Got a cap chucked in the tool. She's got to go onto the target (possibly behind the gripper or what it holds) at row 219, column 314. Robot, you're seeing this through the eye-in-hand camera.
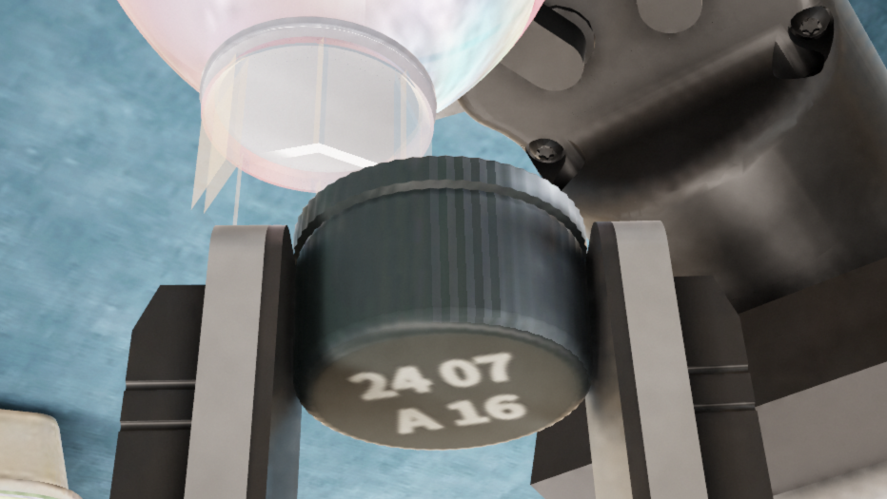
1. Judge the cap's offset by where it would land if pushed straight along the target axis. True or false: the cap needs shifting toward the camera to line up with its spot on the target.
False

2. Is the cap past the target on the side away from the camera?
No

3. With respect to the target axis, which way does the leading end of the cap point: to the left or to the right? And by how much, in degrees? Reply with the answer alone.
left, 1°

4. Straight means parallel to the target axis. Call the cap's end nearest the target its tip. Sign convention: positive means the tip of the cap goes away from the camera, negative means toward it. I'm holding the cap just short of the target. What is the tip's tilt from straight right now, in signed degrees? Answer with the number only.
-3

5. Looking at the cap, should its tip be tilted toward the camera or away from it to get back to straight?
away
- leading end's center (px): (442, 240)
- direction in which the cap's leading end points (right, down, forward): [-0.09, -0.87, 0.48]
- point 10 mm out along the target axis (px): (311, 294)
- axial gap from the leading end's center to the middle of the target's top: 5 mm
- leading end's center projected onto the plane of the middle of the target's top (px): (441, 203)
